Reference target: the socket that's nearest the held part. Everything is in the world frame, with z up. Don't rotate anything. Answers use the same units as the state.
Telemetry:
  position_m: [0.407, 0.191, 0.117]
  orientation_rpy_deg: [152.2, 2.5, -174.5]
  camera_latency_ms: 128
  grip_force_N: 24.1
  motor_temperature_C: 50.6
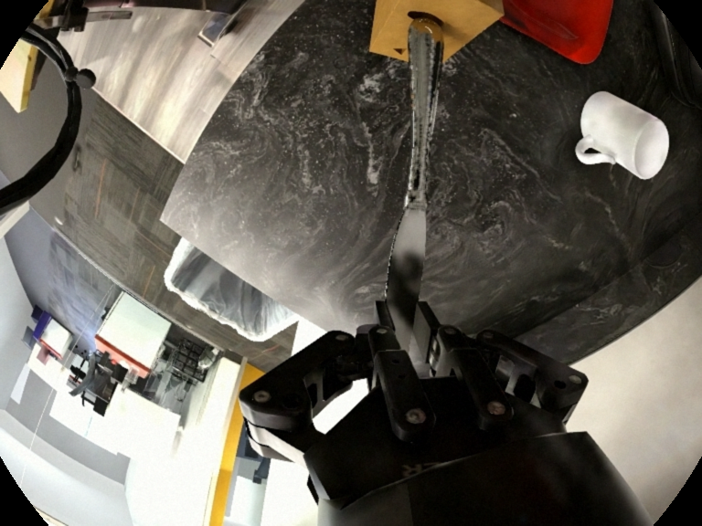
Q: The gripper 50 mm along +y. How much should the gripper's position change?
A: [0.000, 0.050, 0.000]
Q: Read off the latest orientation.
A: [152.2, 2.5, -174.5]
